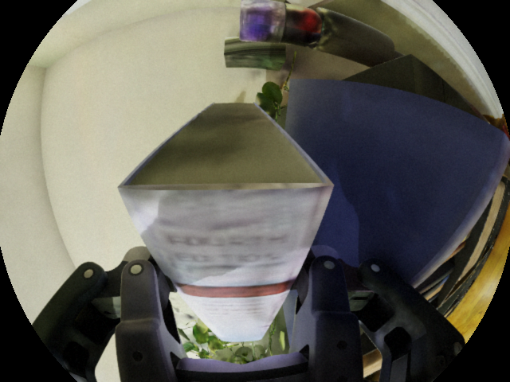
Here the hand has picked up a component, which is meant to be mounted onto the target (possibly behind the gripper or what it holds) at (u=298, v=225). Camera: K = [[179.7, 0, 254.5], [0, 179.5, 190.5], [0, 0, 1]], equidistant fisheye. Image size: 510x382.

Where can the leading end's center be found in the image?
(258, 226)
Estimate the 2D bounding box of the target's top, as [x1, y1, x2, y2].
[269, 75, 505, 349]
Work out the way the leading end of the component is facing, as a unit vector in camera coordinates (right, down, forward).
[0.99, -0.02, 0.10]
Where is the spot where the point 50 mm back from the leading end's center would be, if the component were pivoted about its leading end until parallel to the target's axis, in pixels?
(211, 226)
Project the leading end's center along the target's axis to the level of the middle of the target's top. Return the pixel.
(291, 224)
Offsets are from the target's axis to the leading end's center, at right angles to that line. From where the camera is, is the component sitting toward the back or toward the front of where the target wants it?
back
